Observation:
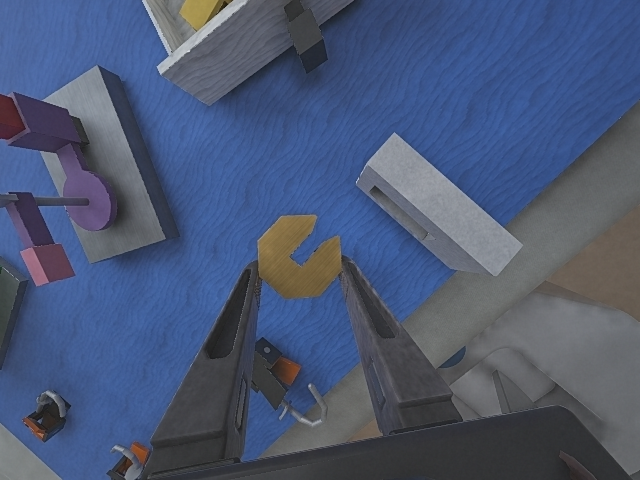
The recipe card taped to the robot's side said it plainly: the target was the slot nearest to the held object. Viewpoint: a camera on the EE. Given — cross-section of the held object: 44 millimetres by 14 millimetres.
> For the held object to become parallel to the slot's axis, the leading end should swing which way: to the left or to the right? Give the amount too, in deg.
1 deg right

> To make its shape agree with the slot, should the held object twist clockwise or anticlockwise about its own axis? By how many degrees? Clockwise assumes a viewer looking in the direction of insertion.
3 deg anticlockwise

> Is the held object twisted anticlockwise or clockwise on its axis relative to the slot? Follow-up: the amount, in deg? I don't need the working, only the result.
3 deg clockwise

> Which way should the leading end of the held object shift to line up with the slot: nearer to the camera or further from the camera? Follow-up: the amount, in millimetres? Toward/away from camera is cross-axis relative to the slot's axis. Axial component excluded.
3.4 mm further

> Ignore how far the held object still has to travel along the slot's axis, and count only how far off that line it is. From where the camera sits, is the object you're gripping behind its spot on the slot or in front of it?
In front

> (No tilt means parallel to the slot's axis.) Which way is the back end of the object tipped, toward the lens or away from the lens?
Toward the lens

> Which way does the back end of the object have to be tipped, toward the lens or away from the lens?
Away from the lens

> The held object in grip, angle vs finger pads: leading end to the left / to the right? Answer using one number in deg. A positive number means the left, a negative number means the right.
-45

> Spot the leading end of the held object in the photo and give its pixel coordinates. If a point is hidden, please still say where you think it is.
[325, 227]

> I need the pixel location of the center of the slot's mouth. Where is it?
[400, 214]

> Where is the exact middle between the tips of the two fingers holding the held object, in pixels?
[300, 265]

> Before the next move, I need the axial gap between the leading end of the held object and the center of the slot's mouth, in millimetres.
35.2

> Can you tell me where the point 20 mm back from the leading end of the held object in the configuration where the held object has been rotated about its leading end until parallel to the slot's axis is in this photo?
[302, 253]

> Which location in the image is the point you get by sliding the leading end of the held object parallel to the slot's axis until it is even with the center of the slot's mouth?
[366, 183]
